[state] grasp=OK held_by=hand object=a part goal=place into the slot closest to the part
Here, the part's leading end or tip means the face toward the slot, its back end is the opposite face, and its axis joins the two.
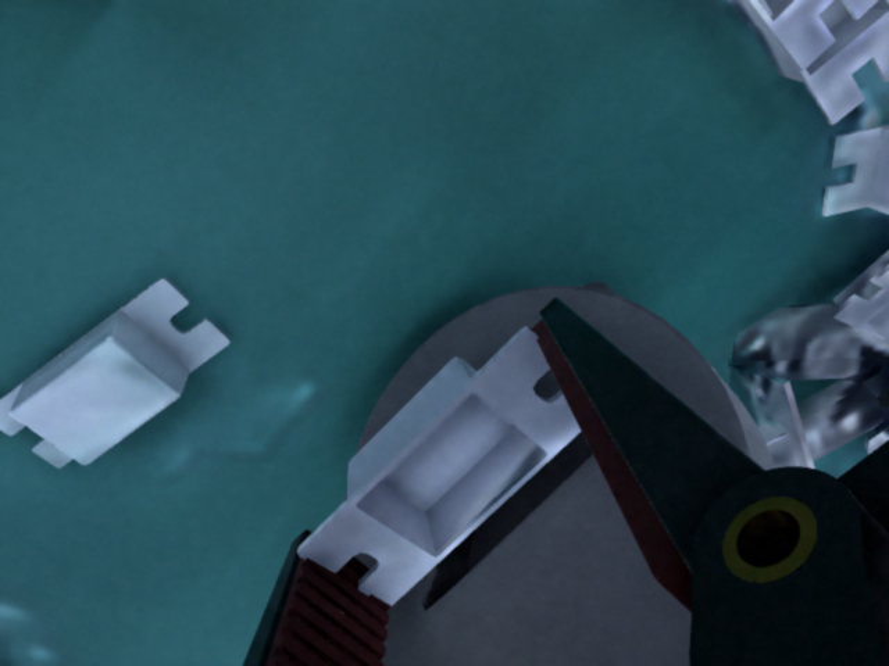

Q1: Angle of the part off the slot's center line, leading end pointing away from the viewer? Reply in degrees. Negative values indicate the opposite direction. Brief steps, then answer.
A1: If it were straight, the part would be seen about 35° from end-on
It's seen about 57° from end-on
Its back end leans 57 - 35 = 22° away from the viewer, so its leading end points toward the viewer
Answer: -22
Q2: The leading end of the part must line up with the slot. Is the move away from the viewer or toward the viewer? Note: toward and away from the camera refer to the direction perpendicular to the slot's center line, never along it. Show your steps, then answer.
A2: Leading end at (488, 490), slot at (505, 490)
Gap along the axis ≈ 8.5 mm
Pushed straight in, it lands at (509, 497)
Its miss has a component of 5.6 px toward the viewer
Scale that way ≈ 3.9 px/mm
Offset = 5.6 / 3.9 = 1.4 mm
Answer: away
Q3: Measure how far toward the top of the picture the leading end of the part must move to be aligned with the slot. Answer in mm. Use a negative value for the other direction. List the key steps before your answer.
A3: Leading end at (488, 490), slot at (505, 490)
Gap along the axis ≈ 8.5 mm
Pushed straight in, it lands at (509, 497)
Its miss has a component of 5.2 px toward the bottom of the picture
Scale that way ≈ 4.67 px/mm
Offset = 5.2 / 4.67 = 1.1 mm
Answer: 1.1
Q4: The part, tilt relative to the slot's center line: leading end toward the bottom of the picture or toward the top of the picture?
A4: down
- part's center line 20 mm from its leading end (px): (419, 436)
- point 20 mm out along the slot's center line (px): (452, 471)
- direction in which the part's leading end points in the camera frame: [0.70, 0.62, 0.36]
